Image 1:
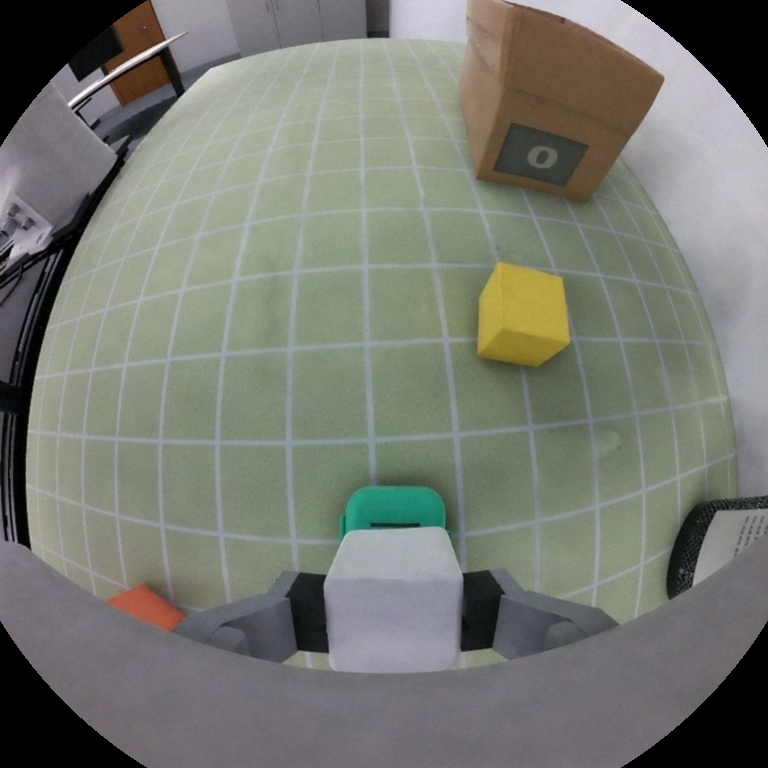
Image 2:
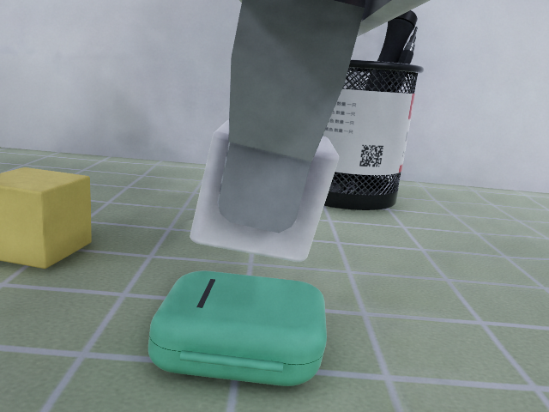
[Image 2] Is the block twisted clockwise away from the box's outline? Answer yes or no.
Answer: No
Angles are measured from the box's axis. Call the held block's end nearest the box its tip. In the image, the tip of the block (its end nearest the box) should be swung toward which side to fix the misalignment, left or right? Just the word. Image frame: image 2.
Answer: right
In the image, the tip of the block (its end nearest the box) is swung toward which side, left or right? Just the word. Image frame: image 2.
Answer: left
